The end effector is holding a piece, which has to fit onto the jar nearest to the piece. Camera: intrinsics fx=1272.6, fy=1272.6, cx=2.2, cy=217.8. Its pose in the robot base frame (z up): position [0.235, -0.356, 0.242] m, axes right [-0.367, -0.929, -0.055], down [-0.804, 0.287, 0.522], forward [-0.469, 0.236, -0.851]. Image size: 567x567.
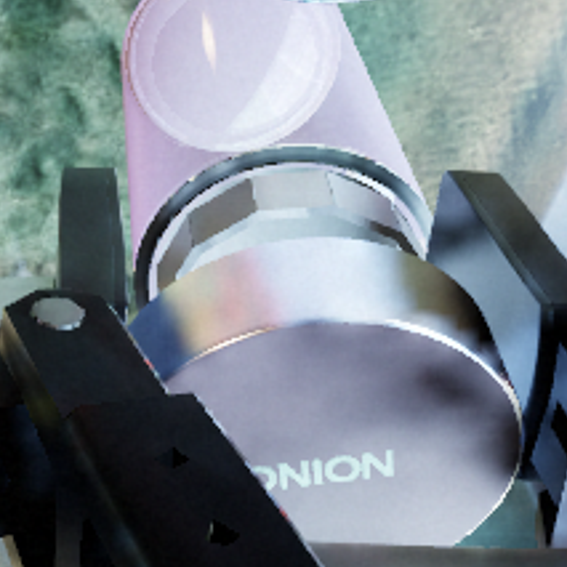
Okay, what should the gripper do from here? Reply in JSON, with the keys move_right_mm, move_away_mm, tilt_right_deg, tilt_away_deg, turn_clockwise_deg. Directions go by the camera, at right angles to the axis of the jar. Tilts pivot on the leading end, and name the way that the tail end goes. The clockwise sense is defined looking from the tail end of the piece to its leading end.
{"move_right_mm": 1.7, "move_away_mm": 10.6, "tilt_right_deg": 0, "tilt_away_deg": -6, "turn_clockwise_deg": 0}

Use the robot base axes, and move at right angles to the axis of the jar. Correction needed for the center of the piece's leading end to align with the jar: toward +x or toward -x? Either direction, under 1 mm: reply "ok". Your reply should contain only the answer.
-x

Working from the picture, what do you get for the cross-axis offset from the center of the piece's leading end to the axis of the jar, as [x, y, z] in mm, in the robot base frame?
[-10.7, -0.8, 0.0]

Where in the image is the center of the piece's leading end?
[297, 385]

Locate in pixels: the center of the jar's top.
[297, 323]

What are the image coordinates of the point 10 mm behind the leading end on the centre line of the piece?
[311, 451]

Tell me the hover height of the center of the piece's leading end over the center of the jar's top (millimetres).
25.2 mm

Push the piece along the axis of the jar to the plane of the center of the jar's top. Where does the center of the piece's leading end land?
[269, 263]
